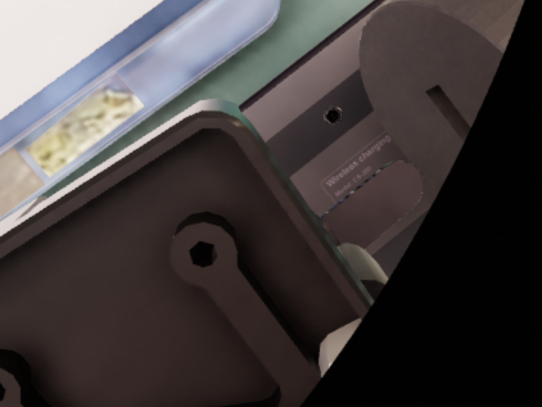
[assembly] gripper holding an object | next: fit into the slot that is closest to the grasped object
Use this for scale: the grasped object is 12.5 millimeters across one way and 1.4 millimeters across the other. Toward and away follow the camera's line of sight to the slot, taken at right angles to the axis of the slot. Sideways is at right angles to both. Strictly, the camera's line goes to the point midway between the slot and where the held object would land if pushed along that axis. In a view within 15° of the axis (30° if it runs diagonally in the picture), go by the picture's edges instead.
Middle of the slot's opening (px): (453, 116)
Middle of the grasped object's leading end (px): (417, 171)
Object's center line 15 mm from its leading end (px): (372, 209)
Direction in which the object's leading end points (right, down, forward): [0.70, -0.60, 0.39]
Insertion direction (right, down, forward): [0.63, -0.63, 0.47]
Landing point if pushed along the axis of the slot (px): (458, 132)
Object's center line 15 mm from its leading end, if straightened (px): (376, 210)
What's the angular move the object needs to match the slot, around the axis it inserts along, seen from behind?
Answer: 8 degrees counterclockwise
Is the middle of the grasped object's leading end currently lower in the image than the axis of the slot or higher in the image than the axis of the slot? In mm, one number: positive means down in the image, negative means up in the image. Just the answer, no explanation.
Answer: 4
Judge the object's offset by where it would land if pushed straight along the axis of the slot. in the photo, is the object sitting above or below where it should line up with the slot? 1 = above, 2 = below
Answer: 2
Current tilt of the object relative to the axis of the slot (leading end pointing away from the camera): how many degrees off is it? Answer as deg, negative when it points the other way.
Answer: -5
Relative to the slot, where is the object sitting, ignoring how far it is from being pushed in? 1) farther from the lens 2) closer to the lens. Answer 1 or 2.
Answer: 1
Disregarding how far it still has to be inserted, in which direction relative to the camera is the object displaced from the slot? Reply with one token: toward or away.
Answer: away
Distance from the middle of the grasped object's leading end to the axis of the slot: 5 mm
